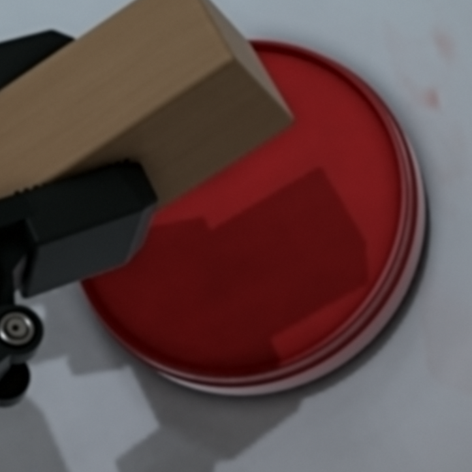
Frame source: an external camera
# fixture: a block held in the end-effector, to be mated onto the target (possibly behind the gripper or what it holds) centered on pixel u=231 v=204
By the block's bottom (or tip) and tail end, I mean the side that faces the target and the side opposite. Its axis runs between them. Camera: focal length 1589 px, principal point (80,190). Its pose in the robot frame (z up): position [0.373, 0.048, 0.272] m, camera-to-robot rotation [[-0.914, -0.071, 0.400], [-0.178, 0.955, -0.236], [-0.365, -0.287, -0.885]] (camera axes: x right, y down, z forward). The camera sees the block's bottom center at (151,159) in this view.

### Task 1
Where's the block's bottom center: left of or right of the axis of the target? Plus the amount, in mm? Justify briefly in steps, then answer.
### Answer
Bottom at (151,159), target at (231,204)
Gap along the axis ≈ 39.7 mm
Pushed straight on, it lands at (224,227)
Its miss has a component of 8.0 px left
Scale that way ≈ 5.42 px/mm
Offset = 8.0 / 5.42 = 1.5 mm
Answer: left, 1.5 mm

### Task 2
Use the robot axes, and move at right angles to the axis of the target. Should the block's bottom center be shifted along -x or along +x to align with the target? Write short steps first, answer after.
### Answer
Move right ≈ 1.5 mm, along [-0.98, -0.19, 0.00]
Move down in the image ≈ -4.1 mm, along [-0.19, 0.98, 0.00]
x: 1.5 × -0.98 + -4.1 × -0.19 = -0.7 mm
Answer: -x

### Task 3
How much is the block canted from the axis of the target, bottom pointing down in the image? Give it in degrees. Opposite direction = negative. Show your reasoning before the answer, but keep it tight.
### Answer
Bottom at (151,159)
20 mm back along its center line: (101,120)
If it were straight, that would be at (106,117)
The difference has a component of 2.6 px down in the image
At about 6.45 px/mm, that's 2.6 / 6.45 = 0.4 mm
Its tail end leans asin(0.4 / 20) = 1° that way, so its bottom points up in the image
Answer: -1

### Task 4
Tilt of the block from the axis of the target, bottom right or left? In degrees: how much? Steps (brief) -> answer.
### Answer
Bottom at (151,159)
20 mm back along its center line: (101,120)
If it were straight, that would be at (106,117)
The difference has a component of 5.7 px left
At about 6.51 px/mm, that's 5.7 / 6.51 = 0.9 mm
Its tail end leans asin(0.9 / 20) = 3° that way, so its bottom points right
Answer: right, 3°

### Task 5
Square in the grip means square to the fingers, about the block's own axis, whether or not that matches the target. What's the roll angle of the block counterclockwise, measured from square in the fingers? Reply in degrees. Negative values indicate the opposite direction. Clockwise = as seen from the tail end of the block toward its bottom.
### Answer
+1

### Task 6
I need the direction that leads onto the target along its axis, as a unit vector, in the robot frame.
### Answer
[0.00, 0.00, -1.00]

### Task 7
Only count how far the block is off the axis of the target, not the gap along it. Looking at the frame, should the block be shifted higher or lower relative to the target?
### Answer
Higher

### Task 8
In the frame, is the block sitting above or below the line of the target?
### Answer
Below

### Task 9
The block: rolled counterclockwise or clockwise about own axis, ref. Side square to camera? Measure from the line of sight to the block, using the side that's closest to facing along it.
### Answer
clockwise

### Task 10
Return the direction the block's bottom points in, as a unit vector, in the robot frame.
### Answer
[-0.04, -0.03, -1.00]

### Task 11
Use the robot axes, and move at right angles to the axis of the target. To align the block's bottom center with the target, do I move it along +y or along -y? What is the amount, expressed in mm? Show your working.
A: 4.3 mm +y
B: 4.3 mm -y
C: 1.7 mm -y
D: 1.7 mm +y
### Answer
Move right ≈ 1.5 mm, along [-0.98, -0.19, 0.00]
Move down in the image ≈ -4.1 mm, along [-0.19, 0.98, 0.00]
y: 1.5 × -0.19 + -4.1 × 0.98 = -4.3 mm
Answer: B
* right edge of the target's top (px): (409,183)
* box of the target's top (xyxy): [67, 40, 408, 379]
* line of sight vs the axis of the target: 23°
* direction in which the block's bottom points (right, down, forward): [0.41, 0.26, 0.88]
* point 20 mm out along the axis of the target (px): (198,170)
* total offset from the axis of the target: 4.4 mm
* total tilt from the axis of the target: 3°
